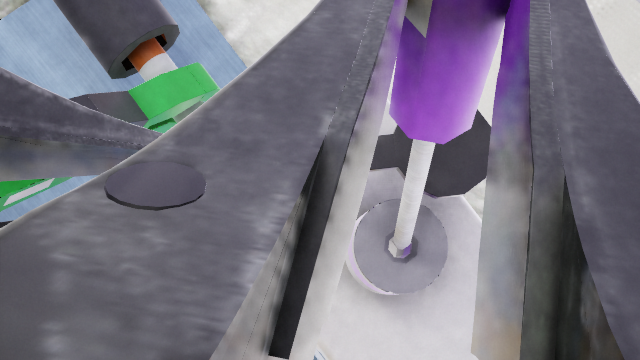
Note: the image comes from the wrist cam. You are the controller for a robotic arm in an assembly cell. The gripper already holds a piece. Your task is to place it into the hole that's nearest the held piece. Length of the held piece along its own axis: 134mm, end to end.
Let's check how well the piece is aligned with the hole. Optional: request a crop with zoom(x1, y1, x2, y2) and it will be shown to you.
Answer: zoom(350, 180, 460, 290)
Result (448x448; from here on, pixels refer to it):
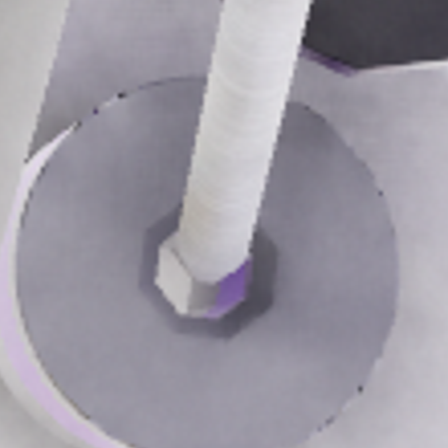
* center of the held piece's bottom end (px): (207, 266)
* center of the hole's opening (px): (208, 268)
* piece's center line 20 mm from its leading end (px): (235, 142)
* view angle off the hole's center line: 11 deg
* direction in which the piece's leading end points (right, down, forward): [0.00, 0.48, 0.88]
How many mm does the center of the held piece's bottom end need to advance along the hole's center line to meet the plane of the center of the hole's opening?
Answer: Hard to tell from nearly end-on: about 0 to 22 mm. A side view would help.
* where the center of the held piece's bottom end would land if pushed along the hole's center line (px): (201, 268)
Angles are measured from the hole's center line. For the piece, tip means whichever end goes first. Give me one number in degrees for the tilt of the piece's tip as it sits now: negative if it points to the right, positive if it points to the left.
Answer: -4°
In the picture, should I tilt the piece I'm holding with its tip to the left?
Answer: Yes
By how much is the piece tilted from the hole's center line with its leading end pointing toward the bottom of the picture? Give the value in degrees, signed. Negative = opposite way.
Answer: 20
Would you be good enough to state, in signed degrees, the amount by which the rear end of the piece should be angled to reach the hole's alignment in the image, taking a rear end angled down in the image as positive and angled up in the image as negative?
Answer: +20°
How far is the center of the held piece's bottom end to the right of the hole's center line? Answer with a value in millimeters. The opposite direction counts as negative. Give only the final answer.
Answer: -0.5
